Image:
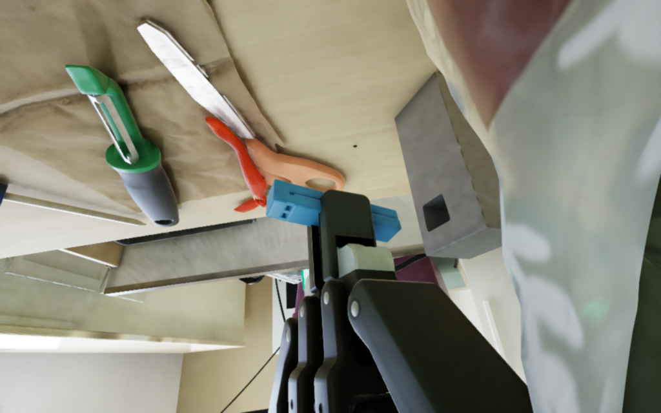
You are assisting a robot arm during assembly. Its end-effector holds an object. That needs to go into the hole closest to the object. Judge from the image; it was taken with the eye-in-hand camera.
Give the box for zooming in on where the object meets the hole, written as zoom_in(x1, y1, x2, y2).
zoom_in(340, 150, 490, 300)
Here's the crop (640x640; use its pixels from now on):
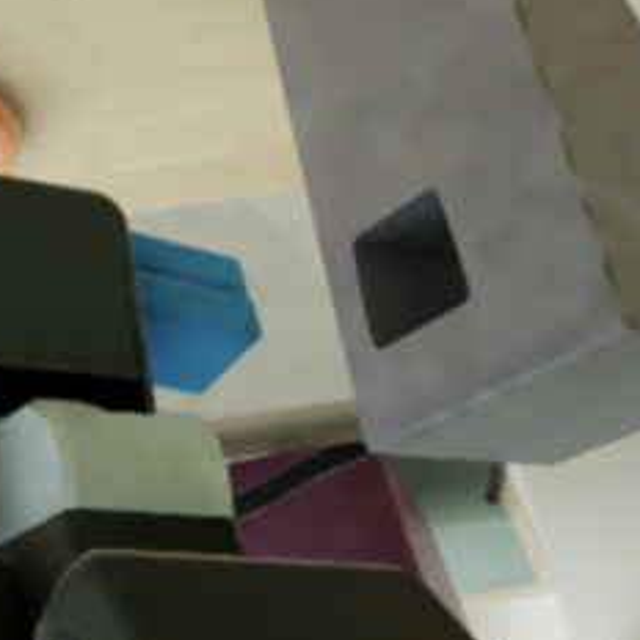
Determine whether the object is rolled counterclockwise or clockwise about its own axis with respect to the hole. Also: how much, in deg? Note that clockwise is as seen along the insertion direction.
counterclockwise, 12°
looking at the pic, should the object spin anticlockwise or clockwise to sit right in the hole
clockwise
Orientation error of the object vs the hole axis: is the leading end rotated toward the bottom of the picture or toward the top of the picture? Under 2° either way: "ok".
down
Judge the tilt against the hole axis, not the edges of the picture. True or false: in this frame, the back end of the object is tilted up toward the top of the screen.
True
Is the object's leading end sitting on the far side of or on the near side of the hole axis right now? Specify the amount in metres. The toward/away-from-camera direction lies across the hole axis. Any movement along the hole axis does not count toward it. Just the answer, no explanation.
near side, 0.0072 m
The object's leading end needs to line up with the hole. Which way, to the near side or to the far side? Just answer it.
far side
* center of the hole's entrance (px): (405, 269)
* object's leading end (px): (227, 328)
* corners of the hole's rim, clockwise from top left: (347, 242), (438, 182), (471, 299), (374, 353)
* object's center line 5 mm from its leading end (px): (189, 319)
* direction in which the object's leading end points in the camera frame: [0.91, 0.21, 0.37]
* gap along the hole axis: 0.0309 m
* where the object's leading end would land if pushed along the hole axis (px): (437, 353)
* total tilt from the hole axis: 5°
